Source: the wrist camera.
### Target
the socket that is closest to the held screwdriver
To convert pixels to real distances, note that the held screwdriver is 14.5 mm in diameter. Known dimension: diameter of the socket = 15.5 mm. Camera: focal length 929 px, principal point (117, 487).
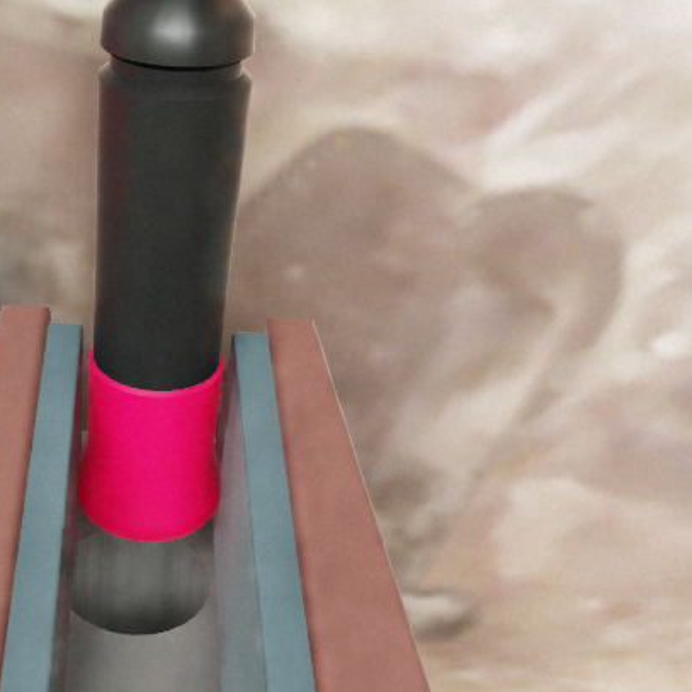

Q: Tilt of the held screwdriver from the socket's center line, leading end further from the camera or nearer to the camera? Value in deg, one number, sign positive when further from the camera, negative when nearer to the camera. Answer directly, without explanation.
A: 0.9

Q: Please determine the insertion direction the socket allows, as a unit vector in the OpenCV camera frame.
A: [-0.04, 0.78, 0.63]

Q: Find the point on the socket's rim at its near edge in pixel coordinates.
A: (129, 635)

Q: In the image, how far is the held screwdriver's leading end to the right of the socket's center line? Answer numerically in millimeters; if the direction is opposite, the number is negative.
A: 1

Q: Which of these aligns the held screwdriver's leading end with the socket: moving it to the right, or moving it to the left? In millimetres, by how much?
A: 1 mm left

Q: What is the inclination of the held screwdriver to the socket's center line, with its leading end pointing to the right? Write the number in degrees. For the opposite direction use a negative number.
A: 0.5

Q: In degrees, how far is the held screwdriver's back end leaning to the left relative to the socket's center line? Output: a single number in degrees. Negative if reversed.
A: 0.5

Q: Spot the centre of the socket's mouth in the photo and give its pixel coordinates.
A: (134, 577)

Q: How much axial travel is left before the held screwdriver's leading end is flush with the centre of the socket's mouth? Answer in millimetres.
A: 9 mm

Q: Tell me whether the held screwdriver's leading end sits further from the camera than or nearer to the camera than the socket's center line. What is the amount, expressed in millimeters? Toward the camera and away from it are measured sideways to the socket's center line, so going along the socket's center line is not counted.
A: 2 mm further

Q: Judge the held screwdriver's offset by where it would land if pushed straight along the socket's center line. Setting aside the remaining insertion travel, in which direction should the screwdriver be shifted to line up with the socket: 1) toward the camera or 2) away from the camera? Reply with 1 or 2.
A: 1

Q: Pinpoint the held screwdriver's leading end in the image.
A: (147, 494)

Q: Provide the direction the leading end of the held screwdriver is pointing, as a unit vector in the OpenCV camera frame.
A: [-0.03, 0.77, 0.64]

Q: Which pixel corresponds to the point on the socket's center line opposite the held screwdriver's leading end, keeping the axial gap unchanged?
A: (139, 508)

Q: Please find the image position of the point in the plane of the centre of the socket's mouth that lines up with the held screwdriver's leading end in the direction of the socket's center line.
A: (141, 564)
